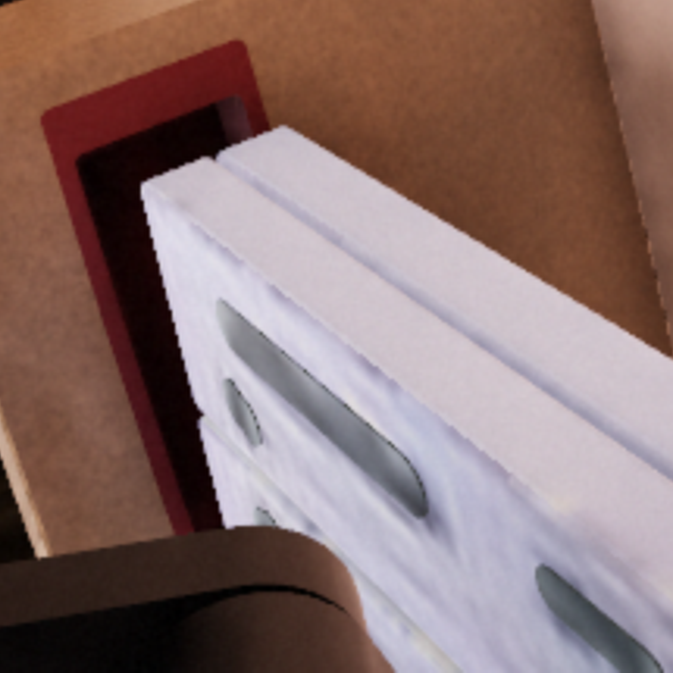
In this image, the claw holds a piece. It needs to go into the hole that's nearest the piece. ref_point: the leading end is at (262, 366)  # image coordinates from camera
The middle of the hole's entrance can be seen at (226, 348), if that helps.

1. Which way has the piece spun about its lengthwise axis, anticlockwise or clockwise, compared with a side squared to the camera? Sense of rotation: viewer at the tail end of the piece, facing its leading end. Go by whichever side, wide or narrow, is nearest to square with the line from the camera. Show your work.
Across its leading end, its midline runs from (190, 401) to (330, 333)
Square to the camera, that would run from (208, 429) to (315, 305)
So it's rolled about 29° clockwise
Final answer: Clockwise
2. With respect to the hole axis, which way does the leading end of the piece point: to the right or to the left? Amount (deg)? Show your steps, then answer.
Leading end at (262, 366)
50 mm back along its center line: (477, 557)
If it were straight, that would be at (427, 549)
The difference has a component of 53.6 px to the right
At about 9.4 px/mm, that's 53.6 / 9.4 = 5.7 mm
Its tail end leans asin(5.7 / 50) = 7° that way, so its leading end points to the left
Final answer: Left, 7°
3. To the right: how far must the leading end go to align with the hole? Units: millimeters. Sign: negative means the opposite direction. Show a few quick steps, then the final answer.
Leading end at (262, 366), hole at (226, 348)
Gap along the axis ≈ 5.0 mm
Pushed straight in, it lands at (249, 352)
Its miss has a component of 22.7 px to the right
Scale that way ≈ 7.75 px/mm
Offset = 22.7 / 7.75 = 2.9 mm
Final answer: -2.9
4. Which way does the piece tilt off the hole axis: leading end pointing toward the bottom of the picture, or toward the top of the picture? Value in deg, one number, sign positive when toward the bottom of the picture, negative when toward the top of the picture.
-3
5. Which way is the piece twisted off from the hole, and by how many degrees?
Clockwise, 2°
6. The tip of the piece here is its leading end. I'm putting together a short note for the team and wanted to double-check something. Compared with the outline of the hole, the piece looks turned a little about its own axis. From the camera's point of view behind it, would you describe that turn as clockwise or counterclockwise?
Clockwise
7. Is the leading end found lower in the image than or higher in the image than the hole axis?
Lower
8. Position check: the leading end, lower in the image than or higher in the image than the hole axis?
Lower
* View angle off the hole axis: 28°
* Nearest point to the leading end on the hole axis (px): (239, 362)
